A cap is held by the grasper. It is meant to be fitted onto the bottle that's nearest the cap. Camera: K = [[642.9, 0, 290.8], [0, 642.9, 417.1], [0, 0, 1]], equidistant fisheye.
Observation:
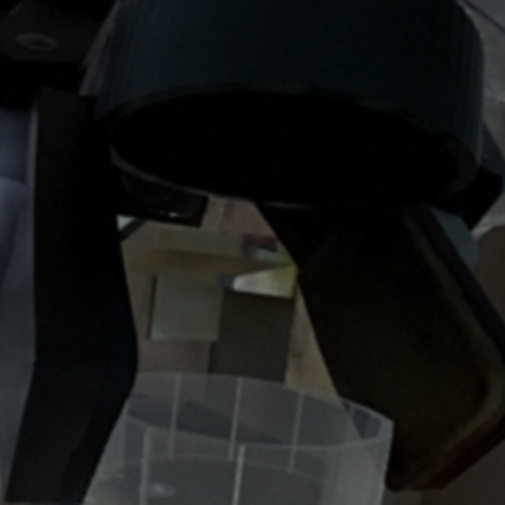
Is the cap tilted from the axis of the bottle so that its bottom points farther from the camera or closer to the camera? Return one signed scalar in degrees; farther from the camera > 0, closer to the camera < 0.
-8
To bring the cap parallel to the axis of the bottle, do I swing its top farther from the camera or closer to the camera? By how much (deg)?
Closer, 8°
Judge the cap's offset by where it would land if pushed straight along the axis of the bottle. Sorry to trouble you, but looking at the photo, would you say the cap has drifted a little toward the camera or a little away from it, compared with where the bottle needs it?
toward
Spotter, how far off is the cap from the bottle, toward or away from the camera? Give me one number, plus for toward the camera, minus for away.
+2.1 mm
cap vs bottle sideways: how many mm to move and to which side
1.0 mm, left
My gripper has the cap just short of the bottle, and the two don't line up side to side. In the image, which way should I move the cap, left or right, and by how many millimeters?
Left, 1.0 mm
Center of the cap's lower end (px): (283, 162)
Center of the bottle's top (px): (240, 402)
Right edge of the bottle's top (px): (392, 422)
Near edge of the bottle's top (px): (233, 445)
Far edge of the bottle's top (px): (244, 376)
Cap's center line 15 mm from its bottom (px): (296, 41)
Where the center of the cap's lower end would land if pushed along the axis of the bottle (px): (249, 407)
